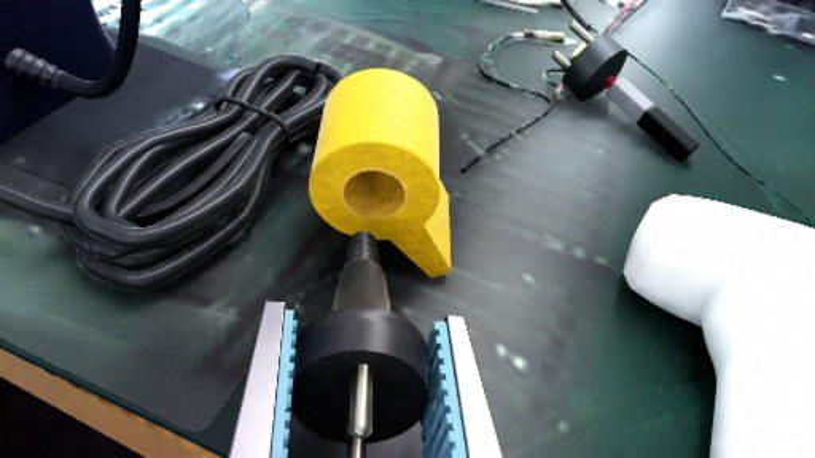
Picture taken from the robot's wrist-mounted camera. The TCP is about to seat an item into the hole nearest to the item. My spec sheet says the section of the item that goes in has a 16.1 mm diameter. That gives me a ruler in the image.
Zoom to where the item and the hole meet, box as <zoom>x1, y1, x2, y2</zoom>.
<zoom>190, 100, 510, 420</zoom>
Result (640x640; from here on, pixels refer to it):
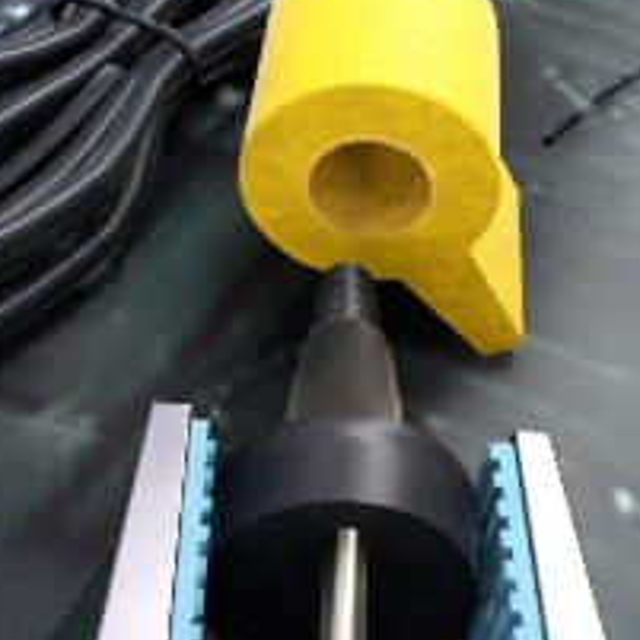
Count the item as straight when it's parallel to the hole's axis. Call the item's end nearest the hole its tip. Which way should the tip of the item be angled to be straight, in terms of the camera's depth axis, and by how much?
Toward the camera, 10.0°
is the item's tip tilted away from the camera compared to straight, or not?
yes
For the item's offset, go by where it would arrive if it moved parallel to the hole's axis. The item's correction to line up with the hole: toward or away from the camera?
Toward
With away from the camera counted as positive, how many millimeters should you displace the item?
-11.9 mm
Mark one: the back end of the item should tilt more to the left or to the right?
left
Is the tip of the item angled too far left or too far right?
Too far left
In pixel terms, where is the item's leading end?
(347, 273)
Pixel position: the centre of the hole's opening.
(369, 188)
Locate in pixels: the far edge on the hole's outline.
(364, 233)
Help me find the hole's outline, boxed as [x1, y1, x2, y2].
[307, 141, 430, 233]
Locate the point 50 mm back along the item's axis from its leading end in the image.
(342, 505)
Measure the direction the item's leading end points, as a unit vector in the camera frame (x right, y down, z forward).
[-0.04, -0.57, 0.82]
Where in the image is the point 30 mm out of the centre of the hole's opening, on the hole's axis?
(356, 332)
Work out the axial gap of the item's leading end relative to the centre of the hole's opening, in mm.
6.9 mm
